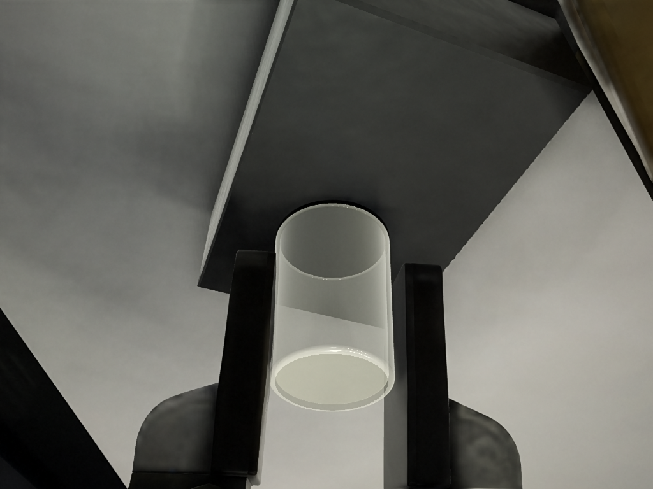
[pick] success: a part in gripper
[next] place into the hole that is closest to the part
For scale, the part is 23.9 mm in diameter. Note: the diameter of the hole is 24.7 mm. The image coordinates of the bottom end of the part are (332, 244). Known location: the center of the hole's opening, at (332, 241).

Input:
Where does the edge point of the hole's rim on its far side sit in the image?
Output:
(332, 277)
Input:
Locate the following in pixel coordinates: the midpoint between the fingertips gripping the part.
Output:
(334, 275)
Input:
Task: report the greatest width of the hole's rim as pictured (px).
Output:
114 px
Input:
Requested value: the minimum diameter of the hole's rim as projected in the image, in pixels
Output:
77 px
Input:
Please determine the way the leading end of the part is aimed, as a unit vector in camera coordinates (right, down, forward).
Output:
[0.01, -0.73, 0.68]
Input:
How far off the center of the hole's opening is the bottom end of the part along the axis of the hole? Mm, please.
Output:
2.9 mm
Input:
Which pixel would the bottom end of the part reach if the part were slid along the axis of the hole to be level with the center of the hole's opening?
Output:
(332, 233)
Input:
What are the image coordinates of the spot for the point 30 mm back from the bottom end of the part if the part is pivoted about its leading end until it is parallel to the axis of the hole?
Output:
(332, 368)
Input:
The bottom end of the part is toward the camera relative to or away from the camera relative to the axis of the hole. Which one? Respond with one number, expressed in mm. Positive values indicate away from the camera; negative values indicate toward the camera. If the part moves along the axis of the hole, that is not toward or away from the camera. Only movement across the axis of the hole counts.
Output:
-2.3
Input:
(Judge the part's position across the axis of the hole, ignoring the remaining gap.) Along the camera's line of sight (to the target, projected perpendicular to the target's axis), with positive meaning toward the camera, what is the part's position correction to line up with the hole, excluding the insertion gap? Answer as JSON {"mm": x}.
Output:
{"mm": -2.3}
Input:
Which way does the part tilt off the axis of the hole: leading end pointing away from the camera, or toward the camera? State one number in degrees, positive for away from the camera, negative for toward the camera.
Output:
0.3
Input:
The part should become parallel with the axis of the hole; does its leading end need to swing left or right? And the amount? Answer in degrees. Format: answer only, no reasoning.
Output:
left, 0.1°
